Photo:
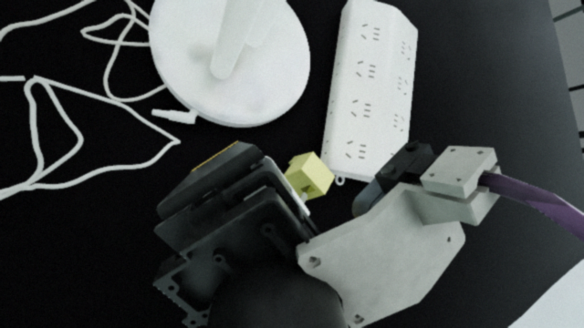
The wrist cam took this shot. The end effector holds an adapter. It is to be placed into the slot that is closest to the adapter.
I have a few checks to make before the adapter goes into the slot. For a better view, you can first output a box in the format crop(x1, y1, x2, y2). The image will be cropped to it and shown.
crop(250, 130, 350, 230)
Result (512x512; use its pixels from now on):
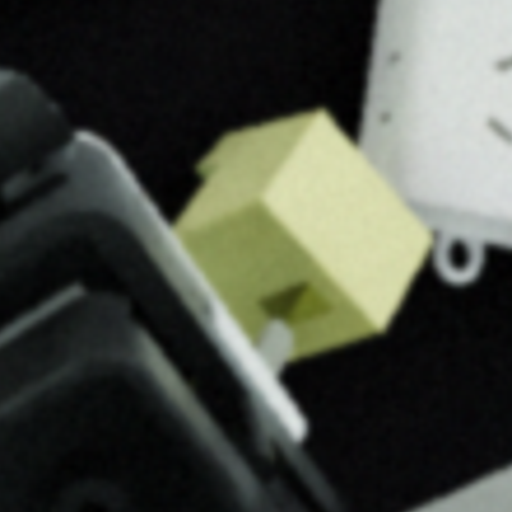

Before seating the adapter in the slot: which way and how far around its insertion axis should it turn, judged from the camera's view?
counterclockwise 12°

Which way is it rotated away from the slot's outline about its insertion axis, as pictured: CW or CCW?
CW

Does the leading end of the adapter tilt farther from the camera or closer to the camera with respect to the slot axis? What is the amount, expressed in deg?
4° farther

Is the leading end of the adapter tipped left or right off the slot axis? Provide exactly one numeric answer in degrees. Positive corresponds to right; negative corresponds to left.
-2

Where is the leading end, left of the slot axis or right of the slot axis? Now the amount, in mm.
3.2 mm left

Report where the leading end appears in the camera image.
(255, 332)

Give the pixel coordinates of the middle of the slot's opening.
(294, 305)

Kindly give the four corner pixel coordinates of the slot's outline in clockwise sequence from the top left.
(254, 301), (308, 280), (335, 309), (280, 328)

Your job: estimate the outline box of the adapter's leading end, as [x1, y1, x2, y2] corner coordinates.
[216, 314, 296, 350]

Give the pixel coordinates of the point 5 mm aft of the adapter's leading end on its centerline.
(244, 352)

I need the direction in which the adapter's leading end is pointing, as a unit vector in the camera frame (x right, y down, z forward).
[0.41, -0.61, 0.68]

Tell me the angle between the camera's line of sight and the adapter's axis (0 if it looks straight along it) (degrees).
52

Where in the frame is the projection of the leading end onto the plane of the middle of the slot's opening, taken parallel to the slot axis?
(278, 296)

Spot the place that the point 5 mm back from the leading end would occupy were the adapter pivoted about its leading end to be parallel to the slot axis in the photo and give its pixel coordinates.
(242, 353)
